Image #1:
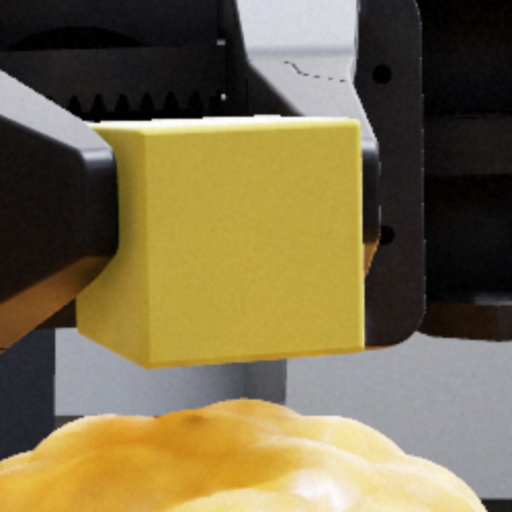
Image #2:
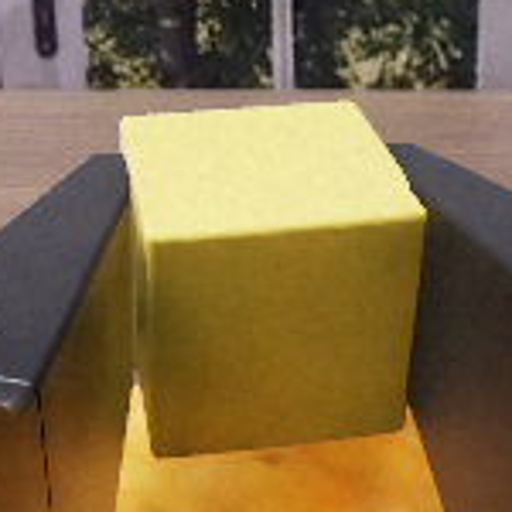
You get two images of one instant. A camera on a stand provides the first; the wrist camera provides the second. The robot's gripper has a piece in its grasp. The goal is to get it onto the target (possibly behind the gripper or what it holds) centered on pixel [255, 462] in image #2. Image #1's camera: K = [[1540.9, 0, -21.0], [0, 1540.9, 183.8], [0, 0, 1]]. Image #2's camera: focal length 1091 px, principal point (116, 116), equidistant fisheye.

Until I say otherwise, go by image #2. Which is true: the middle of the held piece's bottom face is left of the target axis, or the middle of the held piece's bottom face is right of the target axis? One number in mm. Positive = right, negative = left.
0.1
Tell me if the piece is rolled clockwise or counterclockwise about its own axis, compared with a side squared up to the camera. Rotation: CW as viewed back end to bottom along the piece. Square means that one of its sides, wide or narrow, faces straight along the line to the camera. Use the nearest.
Counterclockwise
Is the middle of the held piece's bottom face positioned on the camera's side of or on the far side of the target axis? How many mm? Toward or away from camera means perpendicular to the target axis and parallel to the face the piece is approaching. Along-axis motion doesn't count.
2.8 mm to the far side
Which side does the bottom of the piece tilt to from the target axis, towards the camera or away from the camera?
Away
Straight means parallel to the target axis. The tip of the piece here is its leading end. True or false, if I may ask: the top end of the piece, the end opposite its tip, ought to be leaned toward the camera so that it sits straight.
False
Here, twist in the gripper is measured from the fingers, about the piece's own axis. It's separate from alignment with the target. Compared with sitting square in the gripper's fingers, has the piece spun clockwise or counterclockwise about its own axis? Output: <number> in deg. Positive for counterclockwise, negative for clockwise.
5
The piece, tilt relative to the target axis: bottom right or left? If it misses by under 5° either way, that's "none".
none
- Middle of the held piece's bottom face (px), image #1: (213, 343)
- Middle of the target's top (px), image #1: (208, 416)
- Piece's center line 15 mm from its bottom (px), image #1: (210, 208)
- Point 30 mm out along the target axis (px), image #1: (214, 155)
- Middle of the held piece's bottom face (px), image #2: (257, 372)
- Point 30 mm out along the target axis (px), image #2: (256, 197)
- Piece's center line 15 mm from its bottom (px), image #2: (261, 248)
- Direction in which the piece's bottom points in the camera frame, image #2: [0.04, 0.91, 0.40]
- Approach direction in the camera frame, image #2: [0.05, 0.96, 0.29]
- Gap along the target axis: 9.4 mm
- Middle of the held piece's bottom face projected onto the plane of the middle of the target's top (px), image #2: (257, 447)
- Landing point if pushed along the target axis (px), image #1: (211, 424)
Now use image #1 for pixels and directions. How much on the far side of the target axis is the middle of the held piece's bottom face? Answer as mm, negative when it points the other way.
-2.8
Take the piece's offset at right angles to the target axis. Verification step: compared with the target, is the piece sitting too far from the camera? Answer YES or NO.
NO
